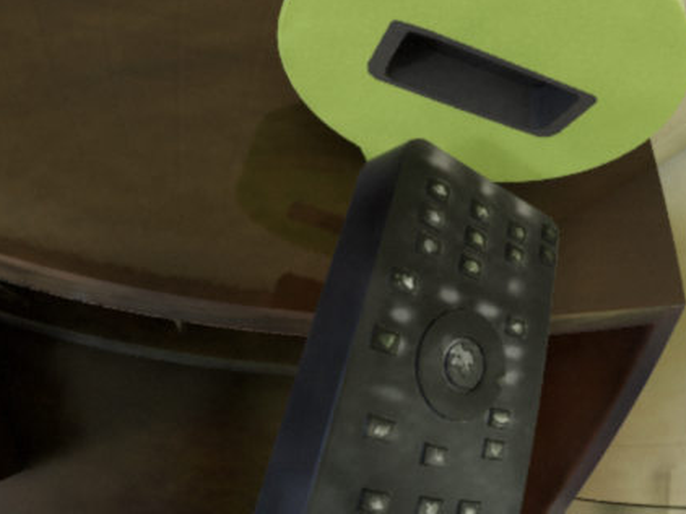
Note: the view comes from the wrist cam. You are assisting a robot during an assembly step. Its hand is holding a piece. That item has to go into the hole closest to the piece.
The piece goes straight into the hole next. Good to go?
Not yet. Tilt the piece's back end 4° right and 3° to the far side, pivoting on its leading end. Twist it 17° counterclockwise, as seen from its back end. Shift the piece 1.3 mm right and 0.9 mm to the near side. Then guide it straight in.
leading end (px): (466, 191)
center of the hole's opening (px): (481, 86)
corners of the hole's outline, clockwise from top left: (409, 28), (583, 96), (539, 133), (380, 75)
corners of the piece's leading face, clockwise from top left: (367, 157), (418, 131), (557, 219), (502, 235)
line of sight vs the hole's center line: 53°
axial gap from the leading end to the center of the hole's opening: 36.4 mm
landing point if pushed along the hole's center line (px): (477, 88)
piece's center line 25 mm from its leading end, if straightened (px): (456, 276)
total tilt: 4°
